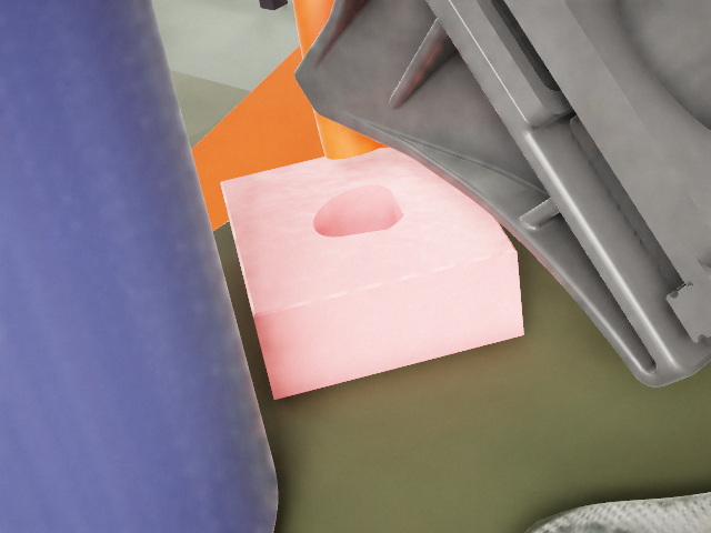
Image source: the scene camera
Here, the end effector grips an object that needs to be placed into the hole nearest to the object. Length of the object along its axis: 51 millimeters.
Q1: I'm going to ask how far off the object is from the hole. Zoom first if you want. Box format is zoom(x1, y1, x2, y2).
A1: zoom(200, 0, 550, 350)
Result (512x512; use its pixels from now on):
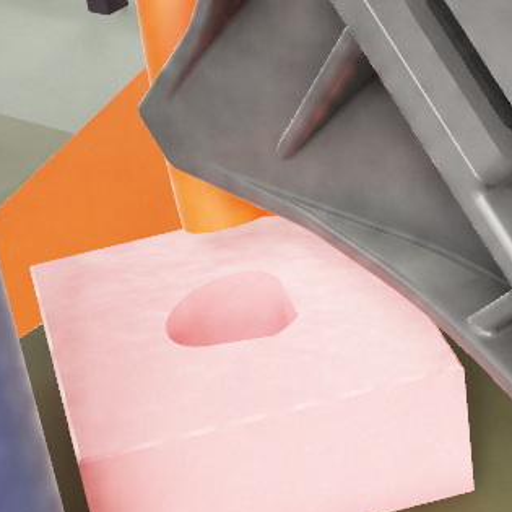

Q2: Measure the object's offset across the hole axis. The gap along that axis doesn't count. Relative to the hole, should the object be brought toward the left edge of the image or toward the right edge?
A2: It should be brought toward the left edge.

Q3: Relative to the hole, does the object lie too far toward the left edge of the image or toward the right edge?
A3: It lies too far toward the right edge.

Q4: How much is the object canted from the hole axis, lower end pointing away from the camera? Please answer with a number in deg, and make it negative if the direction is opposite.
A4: -15

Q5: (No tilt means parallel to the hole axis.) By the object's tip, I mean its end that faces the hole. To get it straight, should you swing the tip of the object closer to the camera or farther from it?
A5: farther

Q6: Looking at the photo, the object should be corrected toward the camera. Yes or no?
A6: Yes

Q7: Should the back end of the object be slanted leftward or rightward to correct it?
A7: It should be slanted rightward.

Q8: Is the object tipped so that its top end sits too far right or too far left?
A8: left
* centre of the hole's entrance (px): x=230, y=309
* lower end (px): x=242, y=212
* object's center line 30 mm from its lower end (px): x=202, y=40
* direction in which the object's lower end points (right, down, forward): [0.22, 0.92, 0.33]
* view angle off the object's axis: 77°
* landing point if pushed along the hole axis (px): x=254, y=288
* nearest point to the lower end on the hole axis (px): x=216, y=232
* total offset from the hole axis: 7.3 mm
